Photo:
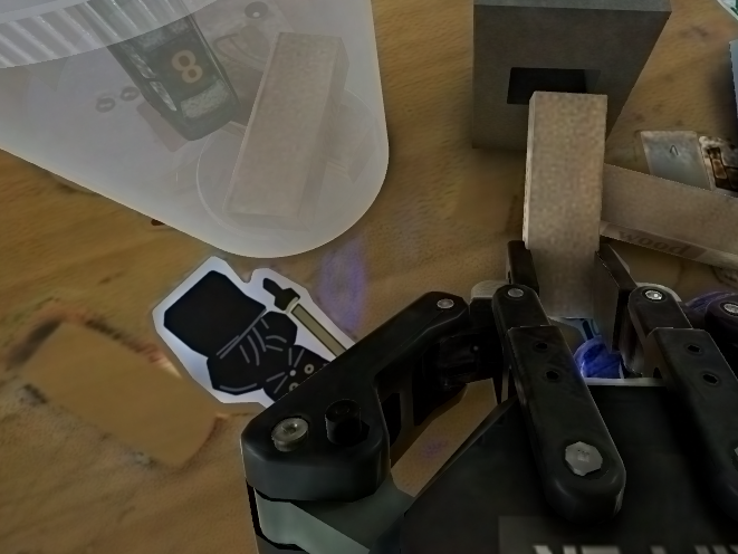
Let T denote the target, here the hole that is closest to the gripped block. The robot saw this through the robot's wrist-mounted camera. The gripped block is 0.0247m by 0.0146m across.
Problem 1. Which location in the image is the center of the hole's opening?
(551, 87)
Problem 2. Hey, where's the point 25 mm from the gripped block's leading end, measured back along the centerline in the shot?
(563, 169)
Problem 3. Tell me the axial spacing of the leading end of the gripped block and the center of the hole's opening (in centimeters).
0.47
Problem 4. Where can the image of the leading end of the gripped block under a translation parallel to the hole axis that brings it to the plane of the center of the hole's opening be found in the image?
(566, 85)
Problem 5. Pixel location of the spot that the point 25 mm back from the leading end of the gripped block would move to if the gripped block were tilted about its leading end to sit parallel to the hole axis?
(572, 160)
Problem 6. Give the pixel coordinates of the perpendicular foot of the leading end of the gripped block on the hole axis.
(552, 98)
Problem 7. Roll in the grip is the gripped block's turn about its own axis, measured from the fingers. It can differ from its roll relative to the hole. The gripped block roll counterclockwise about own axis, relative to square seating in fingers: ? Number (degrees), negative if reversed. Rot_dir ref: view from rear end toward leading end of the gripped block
0
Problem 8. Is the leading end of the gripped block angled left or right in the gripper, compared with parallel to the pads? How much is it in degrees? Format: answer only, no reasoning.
1 degree right
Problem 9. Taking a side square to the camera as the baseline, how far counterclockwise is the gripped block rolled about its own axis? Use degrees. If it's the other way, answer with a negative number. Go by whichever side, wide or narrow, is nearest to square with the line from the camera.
-10
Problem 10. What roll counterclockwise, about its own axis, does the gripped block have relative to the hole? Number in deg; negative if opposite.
0
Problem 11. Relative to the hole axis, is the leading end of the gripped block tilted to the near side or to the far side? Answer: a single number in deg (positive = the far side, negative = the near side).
-24
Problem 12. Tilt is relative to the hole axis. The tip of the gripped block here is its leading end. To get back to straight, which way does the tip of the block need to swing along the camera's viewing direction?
Away from the camera
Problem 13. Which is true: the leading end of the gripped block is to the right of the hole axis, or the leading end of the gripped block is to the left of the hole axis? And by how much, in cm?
0.51 cm right
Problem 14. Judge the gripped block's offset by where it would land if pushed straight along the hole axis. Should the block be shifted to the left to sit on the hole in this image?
Yes
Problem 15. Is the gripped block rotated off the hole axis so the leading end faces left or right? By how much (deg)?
7 degrees right
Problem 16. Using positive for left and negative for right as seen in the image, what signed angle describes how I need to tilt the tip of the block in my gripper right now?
7°
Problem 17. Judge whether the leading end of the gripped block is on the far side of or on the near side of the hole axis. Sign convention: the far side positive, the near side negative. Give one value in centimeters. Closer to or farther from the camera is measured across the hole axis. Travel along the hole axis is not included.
-0.02
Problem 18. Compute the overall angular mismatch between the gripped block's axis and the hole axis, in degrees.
25
